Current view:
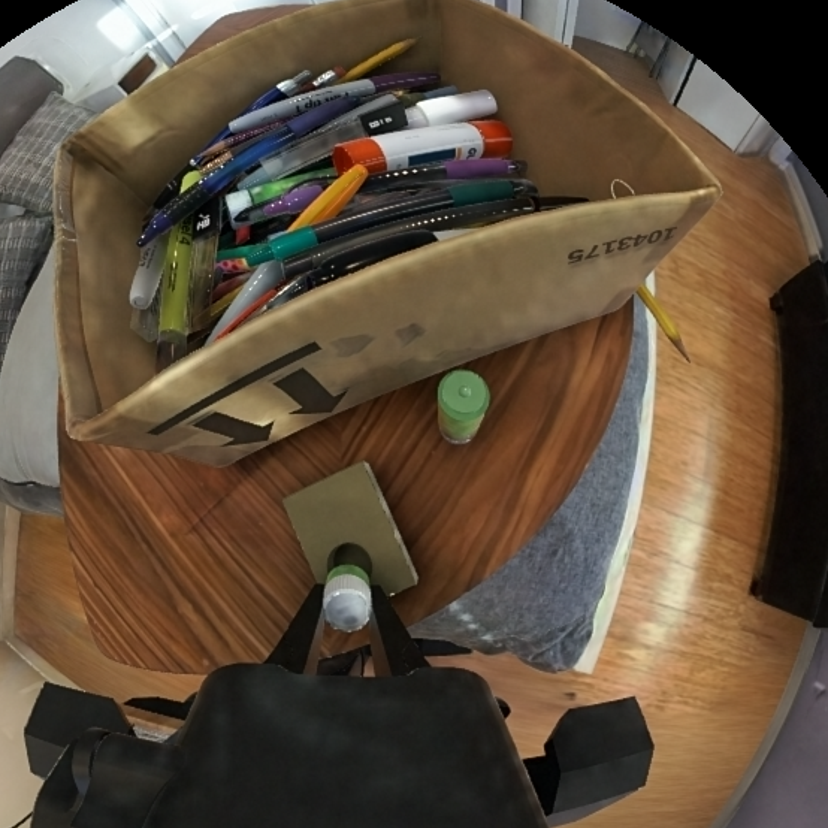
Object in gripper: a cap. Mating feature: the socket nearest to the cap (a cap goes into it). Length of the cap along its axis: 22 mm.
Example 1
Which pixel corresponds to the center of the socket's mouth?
[349, 566]

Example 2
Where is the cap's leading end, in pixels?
[347, 583]

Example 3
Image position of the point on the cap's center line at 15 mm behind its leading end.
[347, 603]

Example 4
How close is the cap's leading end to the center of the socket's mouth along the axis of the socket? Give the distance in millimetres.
Can't tell exactly from nearly end-on: about 0 to 9 mm. A look from the side would settle it.

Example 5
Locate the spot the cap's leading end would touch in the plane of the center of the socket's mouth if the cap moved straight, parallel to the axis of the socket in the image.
[350, 581]

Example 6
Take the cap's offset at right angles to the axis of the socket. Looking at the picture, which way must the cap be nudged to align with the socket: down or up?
Up

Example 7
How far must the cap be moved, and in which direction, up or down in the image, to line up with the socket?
6.6 mm up

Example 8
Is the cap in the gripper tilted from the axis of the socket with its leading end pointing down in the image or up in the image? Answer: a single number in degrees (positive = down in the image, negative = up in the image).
-20

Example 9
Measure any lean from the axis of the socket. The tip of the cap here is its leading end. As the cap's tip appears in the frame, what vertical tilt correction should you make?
Tip tilted down

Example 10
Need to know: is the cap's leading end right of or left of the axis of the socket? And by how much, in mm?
0.5 mm right

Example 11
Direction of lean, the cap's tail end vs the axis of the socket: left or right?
Right

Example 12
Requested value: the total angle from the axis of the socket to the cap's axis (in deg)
23
